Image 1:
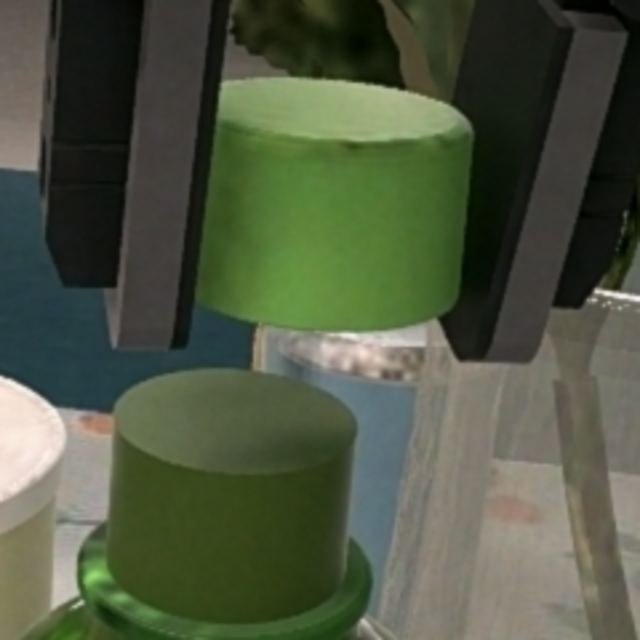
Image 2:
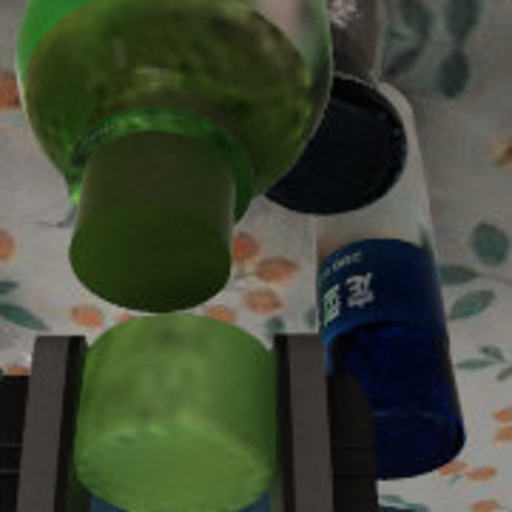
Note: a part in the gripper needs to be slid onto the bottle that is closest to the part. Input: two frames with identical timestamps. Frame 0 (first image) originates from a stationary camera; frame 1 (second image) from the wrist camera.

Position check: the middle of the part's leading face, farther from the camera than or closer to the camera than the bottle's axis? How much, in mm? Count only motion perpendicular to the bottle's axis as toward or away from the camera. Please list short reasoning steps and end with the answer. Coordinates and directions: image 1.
Image 1: leading end at (313, 281), bottle at (236, 417)
Image 2: leading end at (180, 373), bottle at (150, 262)
Let g be the gap along the axis, d the offset away from image 1's camera, and s the offset to the right in image 1
s ≈ 6.8 mm
In image 1 it looks 14.1 mm out along the axis: 0.91 g + 0.42 d - 0.01 s = 14.1
In image 2 it looks 16.0 mm out along the axis: 0.76 g - 0.65 d + 0.06 s = 16.0
Solving: g = 17.3 mm, d = -3.8 mm
Answer: Closer, 3.8 mm

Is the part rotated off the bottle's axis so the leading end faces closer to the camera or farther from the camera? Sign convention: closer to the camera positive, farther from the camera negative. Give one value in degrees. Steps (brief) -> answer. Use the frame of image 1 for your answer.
If it were straight, the part would be seen about 70° from end-on
It's seen about 71° from end-on
Its tail end leans 71 - 70 = 1° farther from the camera, so its leading end points closer to the camera
Answer: 1

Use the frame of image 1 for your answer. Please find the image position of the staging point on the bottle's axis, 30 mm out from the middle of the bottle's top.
(255, 145)

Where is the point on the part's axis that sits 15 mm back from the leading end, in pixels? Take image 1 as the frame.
(325, 136)

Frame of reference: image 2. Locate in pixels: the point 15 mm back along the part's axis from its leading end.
(174, 459)

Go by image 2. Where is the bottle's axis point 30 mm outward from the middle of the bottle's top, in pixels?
(132, 426)

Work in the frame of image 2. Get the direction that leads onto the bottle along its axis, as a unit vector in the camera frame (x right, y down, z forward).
[0.06, -0.85, 0.52]

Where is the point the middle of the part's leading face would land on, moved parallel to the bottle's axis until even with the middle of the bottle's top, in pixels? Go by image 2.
(187, 284)

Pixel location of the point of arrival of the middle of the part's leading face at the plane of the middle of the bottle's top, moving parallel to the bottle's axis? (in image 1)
(299, 438)
